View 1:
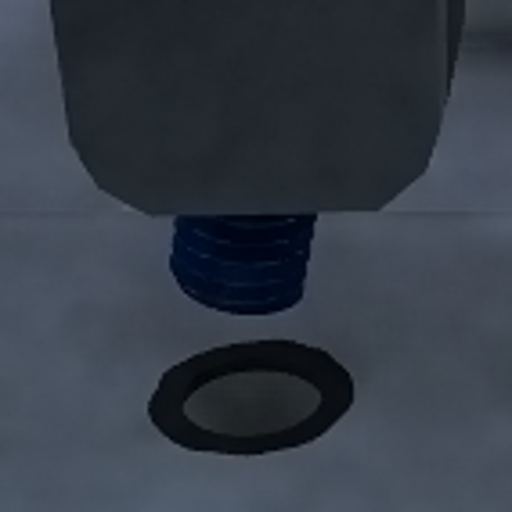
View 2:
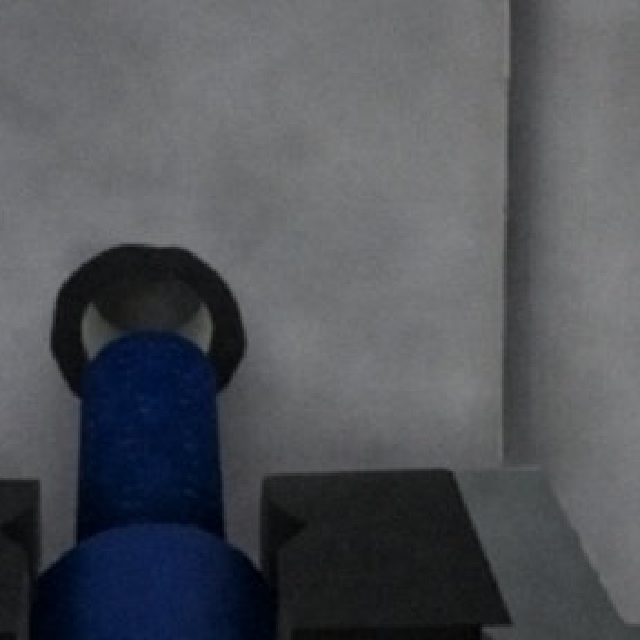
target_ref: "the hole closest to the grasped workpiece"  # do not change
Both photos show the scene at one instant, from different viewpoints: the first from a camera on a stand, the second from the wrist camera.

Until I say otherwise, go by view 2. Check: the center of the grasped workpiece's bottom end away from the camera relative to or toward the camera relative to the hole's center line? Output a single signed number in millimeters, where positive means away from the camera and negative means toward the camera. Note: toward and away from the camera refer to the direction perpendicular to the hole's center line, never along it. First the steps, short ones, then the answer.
View 2: leading end at x=148, y=380, hole at x=147, y=334
View 1: leading end at x=236, y=279, hole at x=251, y=396
Let g be the gap along the axis, d the offset away from view 2's camera, and s the offset to the right in view 2
s ≈ 0.2 mm
In view 2 it looks 2.8 mm out along the axis: 0.4 g + 0.92 d = 2.8
In view 1 it looks 7.0 mm out along the axis: 0.84 g - 0.12 d + 0.52 s = 7.0
Solving: g = 8.1 mm, d = -0.5 mm
=> -0.5

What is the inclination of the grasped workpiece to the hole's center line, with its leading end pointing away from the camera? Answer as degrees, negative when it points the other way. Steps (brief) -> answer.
Leading end at x=148, y=380
20 mm back along its center line: x=151, y=621
If it were straight, that would be at x=146, y=554
The difference has a component of 71.4 px away from the camera
At about 18.2 px/mm, that's 71.4 / 18.2 = 3.9 mm
Its rear end leans asin(3.9 / 20) = 11° that way, so its leading end points toward the camera
=> -11
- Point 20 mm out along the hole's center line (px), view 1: x=230, y=93
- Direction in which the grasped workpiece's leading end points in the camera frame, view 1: [-0.09, 0.71, 0.70]
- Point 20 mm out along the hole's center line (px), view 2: x=144, y=483
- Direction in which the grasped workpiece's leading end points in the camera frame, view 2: [-0.04, -0.36, 0.93]
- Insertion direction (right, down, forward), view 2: [-0.02, -0.17, 0.99]
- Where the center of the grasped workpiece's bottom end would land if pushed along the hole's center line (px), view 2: x=149, y=327
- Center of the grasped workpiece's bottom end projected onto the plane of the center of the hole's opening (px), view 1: x=244, y=394

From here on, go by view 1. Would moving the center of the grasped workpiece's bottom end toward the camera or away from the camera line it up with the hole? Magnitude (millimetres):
0.3 mm toward
